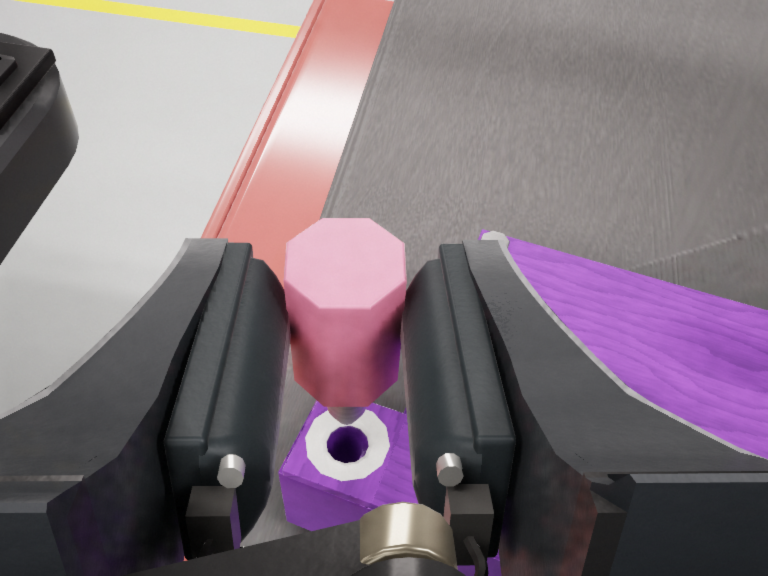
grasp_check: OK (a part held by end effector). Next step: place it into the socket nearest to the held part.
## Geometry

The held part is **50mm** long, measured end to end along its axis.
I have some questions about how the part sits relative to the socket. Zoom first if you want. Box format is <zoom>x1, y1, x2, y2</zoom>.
<zoom>240, 300, 500, 560</zoom>
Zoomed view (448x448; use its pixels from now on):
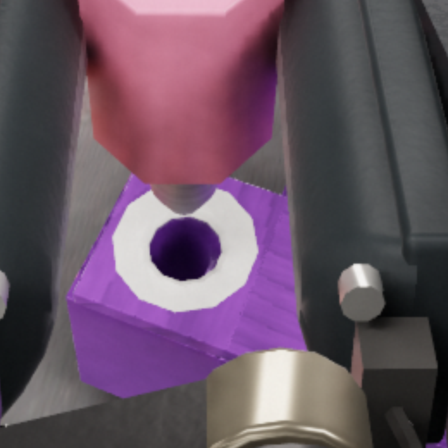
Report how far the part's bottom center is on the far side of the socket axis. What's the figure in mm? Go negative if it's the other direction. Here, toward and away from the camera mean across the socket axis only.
-4
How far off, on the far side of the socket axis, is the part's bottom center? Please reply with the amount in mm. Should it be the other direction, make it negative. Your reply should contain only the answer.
-4
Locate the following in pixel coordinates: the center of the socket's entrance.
(185, 244)
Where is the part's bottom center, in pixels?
(184, 200)
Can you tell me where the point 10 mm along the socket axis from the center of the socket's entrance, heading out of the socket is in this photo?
(184, 206)
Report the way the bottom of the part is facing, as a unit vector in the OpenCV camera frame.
[-0.03, 0.63, 0.78]
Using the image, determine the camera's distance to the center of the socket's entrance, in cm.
17.7 cm
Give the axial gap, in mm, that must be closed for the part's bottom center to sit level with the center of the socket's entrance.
18 mm
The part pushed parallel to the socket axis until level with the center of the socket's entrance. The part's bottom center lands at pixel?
(185, 271)
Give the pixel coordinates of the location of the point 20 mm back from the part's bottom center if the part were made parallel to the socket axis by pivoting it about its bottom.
(182, 108)
